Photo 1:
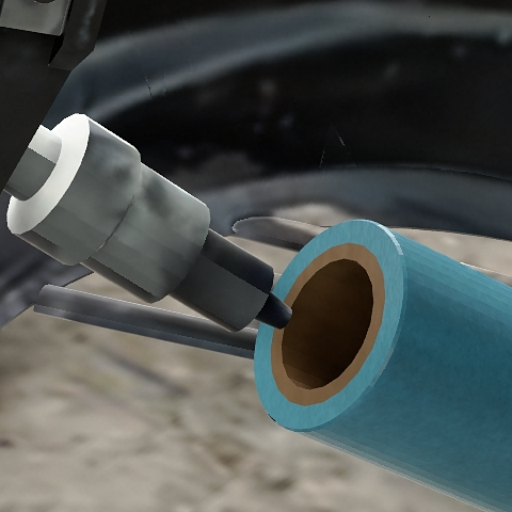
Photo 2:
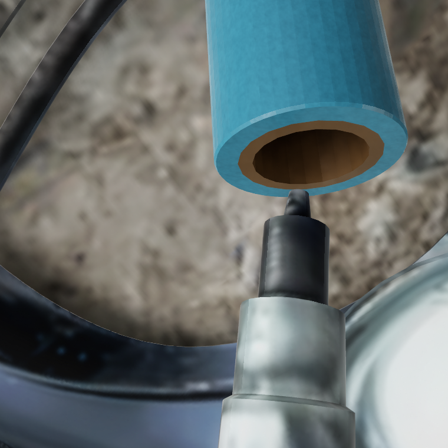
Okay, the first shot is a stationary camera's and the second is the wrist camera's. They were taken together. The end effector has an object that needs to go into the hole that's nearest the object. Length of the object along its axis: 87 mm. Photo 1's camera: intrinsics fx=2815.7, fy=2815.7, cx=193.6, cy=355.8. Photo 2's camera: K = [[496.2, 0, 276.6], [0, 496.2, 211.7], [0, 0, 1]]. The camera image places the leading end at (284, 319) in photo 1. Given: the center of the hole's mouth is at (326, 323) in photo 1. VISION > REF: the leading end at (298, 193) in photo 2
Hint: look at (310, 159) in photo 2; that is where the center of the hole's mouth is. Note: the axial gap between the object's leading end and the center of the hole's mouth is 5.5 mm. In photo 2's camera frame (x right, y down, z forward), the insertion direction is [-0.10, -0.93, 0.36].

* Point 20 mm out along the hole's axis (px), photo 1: (235, 283)
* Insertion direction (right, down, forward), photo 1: [0.76, 0.32, 0.56]
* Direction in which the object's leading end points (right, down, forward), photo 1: [0.77, 0.46, 0.45]
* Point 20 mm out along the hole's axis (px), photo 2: (324, 258)
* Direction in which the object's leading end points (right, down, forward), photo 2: [0.06, -0.90, 0.43]
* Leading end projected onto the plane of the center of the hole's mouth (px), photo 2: (295, 168)
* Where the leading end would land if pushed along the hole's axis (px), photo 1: (309, 330)
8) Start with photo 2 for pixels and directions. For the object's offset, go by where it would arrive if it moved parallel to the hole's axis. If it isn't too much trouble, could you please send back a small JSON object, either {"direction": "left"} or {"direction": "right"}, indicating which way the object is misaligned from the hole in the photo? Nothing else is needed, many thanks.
{"direction": "left"}
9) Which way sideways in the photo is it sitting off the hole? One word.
left
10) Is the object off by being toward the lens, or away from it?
Away from the lens, 2.9 mm.
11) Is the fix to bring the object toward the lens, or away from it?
Toward the lens, 2.9 mm.
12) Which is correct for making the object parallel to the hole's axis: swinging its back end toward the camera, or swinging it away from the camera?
Away
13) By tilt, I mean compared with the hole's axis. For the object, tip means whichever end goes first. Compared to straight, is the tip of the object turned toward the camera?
No
